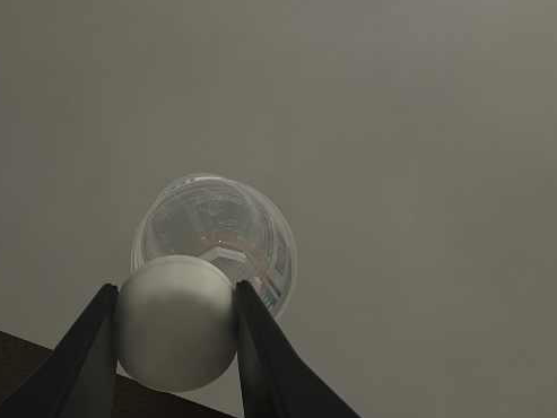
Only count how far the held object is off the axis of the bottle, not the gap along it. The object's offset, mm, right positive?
-14 mm
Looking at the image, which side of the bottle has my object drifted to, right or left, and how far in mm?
Left, 14 mm
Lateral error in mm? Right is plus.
-14 mm
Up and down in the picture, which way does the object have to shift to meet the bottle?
Down
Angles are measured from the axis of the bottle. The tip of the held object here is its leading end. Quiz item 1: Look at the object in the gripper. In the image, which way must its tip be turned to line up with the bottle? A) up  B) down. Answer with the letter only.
B
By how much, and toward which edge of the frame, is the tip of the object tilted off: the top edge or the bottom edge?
16.9° toward the top edge
